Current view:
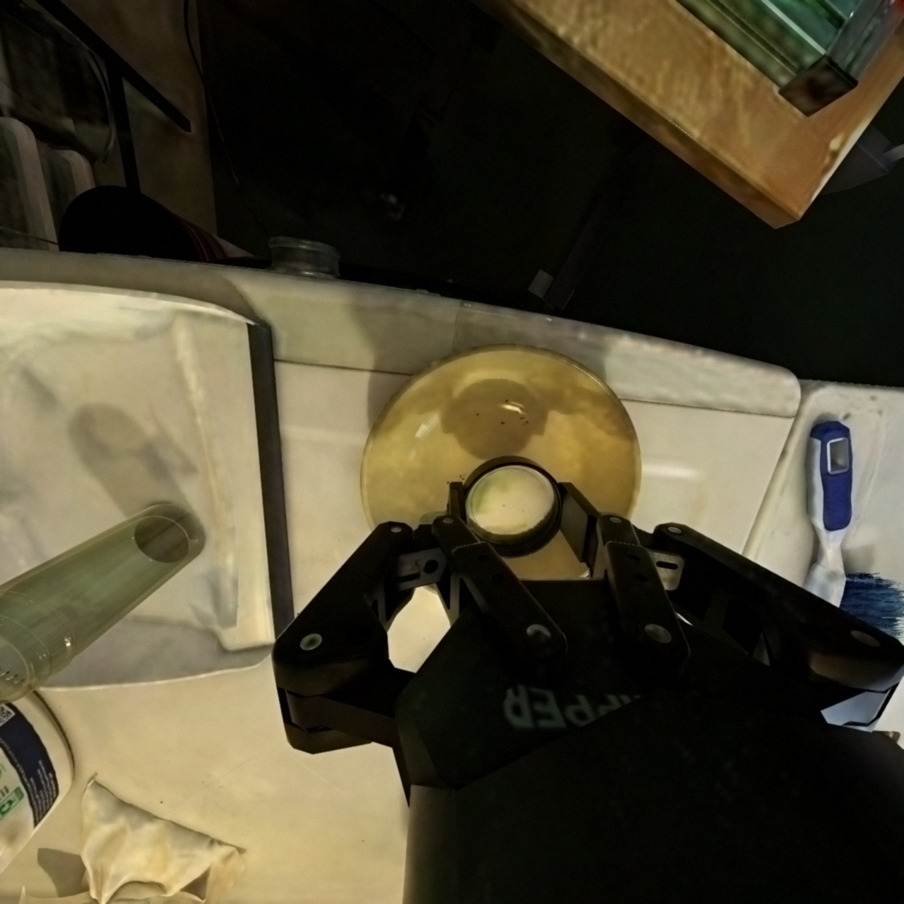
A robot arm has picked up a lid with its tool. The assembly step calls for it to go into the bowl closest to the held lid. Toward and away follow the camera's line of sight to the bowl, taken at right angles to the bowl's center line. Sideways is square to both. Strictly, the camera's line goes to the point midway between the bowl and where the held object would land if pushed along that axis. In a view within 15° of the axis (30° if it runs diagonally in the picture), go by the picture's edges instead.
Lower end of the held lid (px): [507, 501]
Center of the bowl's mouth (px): [500, 490]
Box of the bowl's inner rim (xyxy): [366, 350, 635, 602]
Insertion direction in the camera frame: [-0.01, -0.27, 0.96]
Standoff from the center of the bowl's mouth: 2.3 mm
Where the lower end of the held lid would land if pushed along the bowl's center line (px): [507, 500]
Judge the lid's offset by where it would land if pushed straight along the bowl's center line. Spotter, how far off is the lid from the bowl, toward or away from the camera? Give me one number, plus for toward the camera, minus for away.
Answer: -6.4 mm
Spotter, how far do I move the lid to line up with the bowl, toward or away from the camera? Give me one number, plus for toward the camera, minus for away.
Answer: +6.4 mm
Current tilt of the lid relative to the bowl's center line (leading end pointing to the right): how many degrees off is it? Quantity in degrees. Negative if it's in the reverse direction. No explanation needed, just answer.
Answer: -1.4
